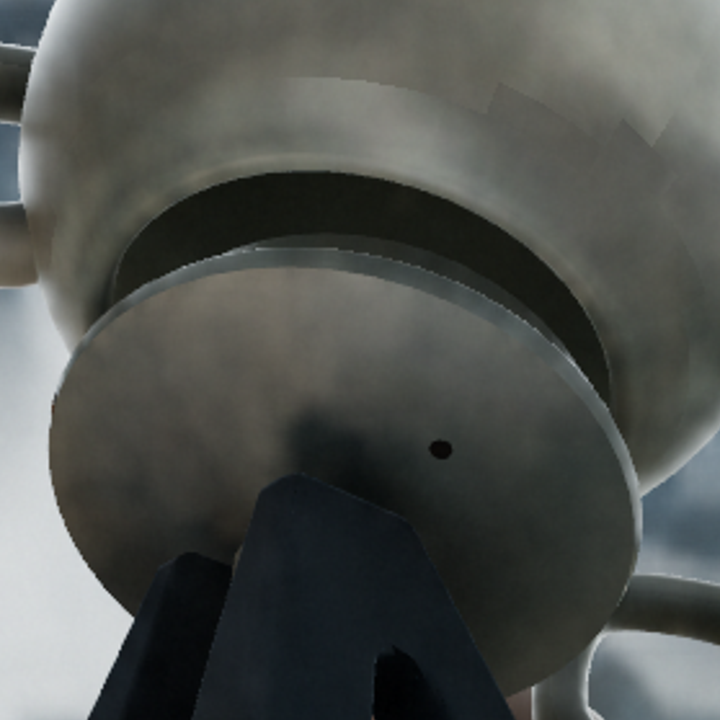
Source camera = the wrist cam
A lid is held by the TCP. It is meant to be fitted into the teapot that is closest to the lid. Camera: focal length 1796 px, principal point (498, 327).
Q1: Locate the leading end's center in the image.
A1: (363, 431)
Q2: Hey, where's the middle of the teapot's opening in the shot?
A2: (355, 375)
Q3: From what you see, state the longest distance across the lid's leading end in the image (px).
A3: 486 px
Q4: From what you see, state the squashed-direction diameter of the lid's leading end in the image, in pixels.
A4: 362 px
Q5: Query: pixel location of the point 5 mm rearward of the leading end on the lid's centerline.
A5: (351, 468)
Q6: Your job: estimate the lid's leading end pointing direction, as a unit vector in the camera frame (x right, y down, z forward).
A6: [0.15, -0.59, 0.79]
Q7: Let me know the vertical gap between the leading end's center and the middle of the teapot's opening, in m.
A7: 0.0029 m
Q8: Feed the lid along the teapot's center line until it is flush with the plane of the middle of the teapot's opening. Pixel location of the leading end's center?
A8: (370, 409)
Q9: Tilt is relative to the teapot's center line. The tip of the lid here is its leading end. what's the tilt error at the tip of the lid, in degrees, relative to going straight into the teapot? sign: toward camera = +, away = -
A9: -6°
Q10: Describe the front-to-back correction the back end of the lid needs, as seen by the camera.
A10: Leaning away from the camera
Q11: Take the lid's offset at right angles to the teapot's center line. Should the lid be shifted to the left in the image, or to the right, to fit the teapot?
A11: It should be shifted to the left.
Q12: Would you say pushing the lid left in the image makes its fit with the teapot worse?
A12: No
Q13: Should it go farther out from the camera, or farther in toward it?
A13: Farther in toward the camera, 3.7 mm.
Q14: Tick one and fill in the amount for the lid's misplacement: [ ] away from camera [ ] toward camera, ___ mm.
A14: Away from camera, 3.7 mm
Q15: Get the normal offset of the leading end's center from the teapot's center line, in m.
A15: 0.0043 m
